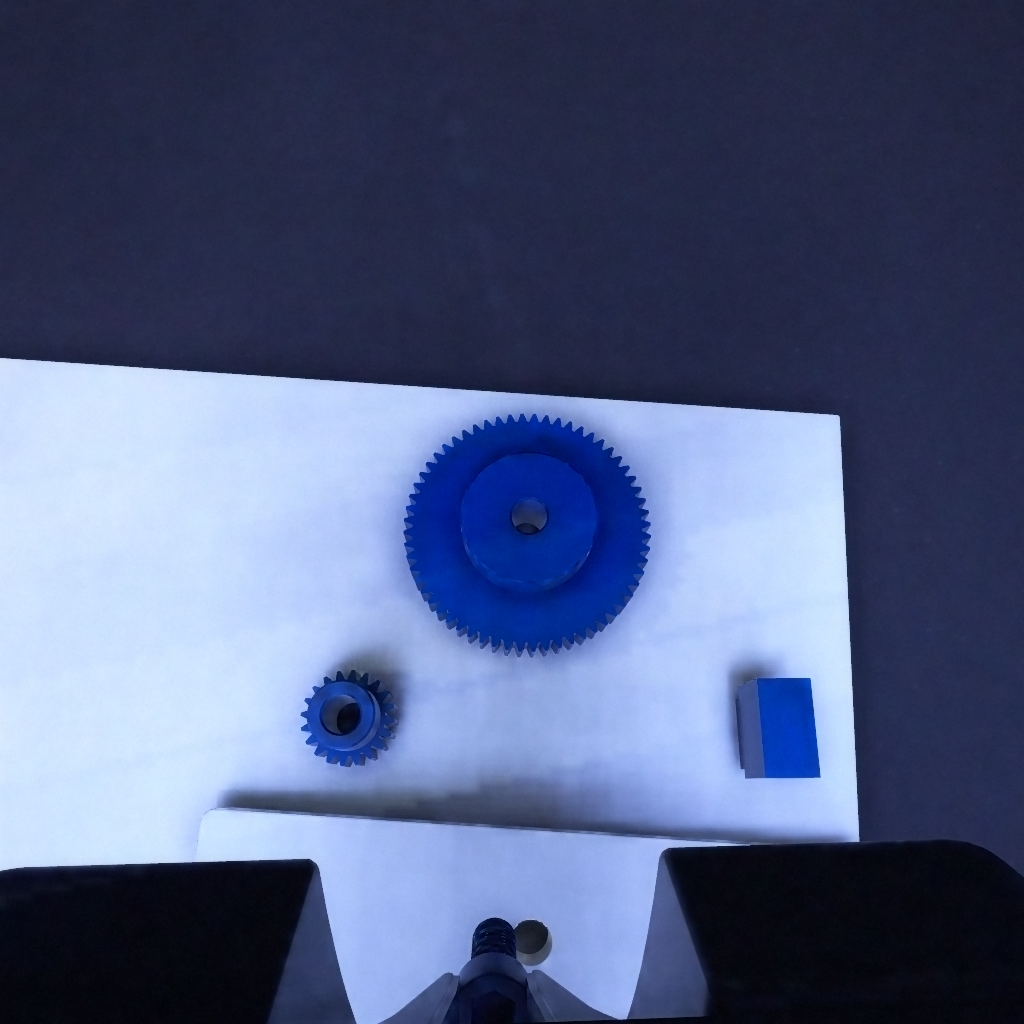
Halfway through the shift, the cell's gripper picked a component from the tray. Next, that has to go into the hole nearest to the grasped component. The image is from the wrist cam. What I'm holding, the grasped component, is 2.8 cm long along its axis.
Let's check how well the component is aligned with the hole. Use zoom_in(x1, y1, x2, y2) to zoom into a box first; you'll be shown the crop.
zoom_in(390, 800, 610, 1020)
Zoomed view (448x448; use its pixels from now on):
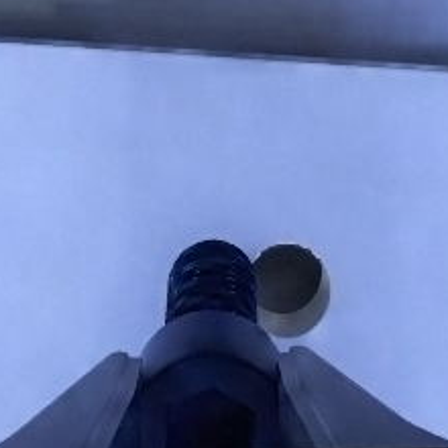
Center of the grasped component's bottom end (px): [212, 281]
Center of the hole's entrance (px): [287, 290]
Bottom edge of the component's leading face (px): [212, 326]
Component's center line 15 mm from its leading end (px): [210, 357]
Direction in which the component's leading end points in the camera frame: [-0.01, 0.05, 1.00]
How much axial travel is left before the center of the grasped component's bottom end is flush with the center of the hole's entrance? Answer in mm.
Can't tell exactly from nearly end-on: roughly 15 to 38 mm. A look from the side would settle it.
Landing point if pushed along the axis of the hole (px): [211, 238]
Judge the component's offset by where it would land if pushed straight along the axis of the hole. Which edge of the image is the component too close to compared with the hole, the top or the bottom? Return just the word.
top
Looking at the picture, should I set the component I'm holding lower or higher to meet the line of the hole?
lower
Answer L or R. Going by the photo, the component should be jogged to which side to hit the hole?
R
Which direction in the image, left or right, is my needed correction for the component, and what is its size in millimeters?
Right, 8.1 mm
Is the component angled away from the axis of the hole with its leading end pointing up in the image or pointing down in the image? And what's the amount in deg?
14° up
